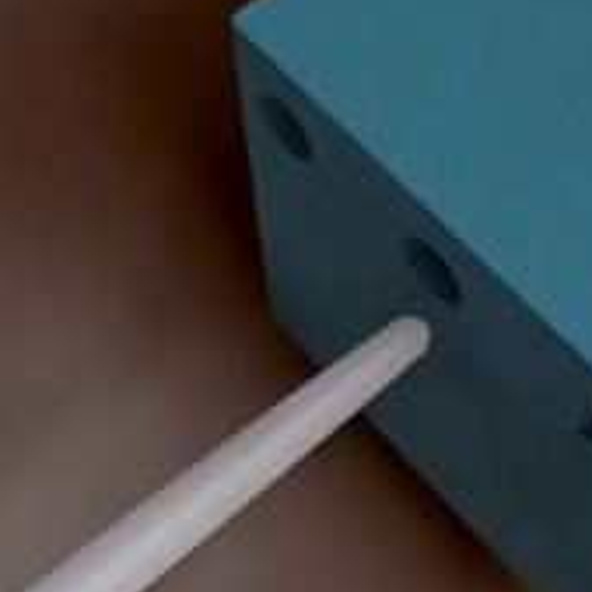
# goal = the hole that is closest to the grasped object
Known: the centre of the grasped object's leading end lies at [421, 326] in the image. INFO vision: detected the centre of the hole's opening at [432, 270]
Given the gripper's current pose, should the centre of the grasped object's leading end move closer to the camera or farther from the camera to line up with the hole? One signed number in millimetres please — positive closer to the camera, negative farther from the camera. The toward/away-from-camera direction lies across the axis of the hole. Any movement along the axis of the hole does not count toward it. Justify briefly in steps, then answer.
Leading end at [421, 326], hole at [432, 270]
Gap along the axis ≈ 2.5 mm
Pushed straight in, it lands at [441, 312]
Its miss has a component of 18.7 px farther from the camera
Scale that way ≈ 3.33 px/mm
Offset = 18.7 / 3.33 = 5.6 mm
Answer: 5.6

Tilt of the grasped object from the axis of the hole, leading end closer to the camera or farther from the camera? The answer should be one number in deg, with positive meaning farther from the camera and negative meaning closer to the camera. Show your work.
If it were straight, the grasped object would be seen about 72° from end-on
It's seen about 68° from end-on
Its rear end leans 72 - 68 = 4° closer to the camera, so its leading end points farther from the camera
Answer: 4

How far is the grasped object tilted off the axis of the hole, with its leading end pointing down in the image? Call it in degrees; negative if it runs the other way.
-2
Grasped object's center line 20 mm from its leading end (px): [272, 443]
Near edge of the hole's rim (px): [444, 261]
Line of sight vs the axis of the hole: 71 degrees
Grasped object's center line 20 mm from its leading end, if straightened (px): [265, 442]
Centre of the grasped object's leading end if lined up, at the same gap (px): [412, 285]
